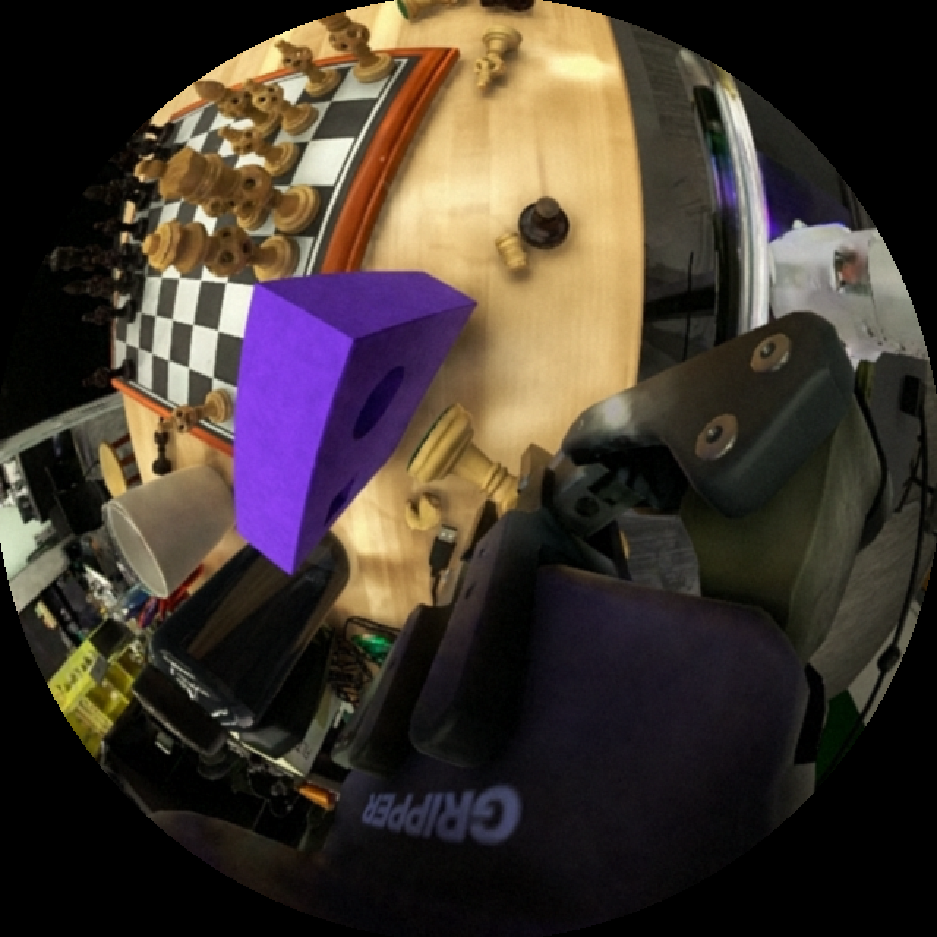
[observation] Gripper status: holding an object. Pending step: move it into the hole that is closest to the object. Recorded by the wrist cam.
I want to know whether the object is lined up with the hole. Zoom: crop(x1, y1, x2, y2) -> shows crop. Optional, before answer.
crop(310, 320, 580, 590)
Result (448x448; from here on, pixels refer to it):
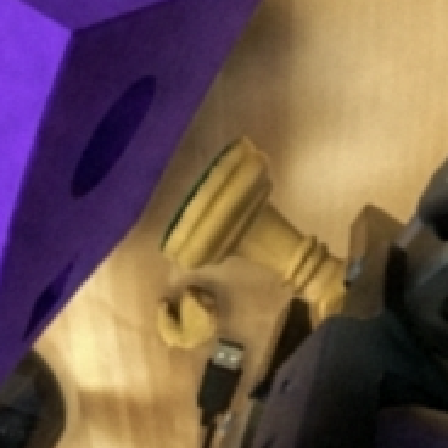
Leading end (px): (201, 194)
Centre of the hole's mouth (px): (114, 137)
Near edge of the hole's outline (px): (97, 126)
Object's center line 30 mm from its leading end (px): (315, 274)
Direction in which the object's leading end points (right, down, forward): [-0.82, -0.57, -0.01]
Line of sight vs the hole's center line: 75.7°
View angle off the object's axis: 81.9°
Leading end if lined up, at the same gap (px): (201, 194)
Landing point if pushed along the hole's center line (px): (114, 137)
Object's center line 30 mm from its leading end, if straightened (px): (316, 270)

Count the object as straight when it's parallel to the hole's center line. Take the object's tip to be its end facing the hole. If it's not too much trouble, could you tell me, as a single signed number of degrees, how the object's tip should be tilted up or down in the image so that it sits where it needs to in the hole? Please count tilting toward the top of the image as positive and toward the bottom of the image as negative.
-1.5°

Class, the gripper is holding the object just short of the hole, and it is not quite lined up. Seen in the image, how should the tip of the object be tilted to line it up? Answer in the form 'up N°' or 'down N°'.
down 1.5°

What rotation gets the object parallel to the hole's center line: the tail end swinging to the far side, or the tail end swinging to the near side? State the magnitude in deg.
Far side, 4.8°

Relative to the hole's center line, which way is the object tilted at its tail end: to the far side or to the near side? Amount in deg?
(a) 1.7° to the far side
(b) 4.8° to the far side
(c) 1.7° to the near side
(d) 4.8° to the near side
d
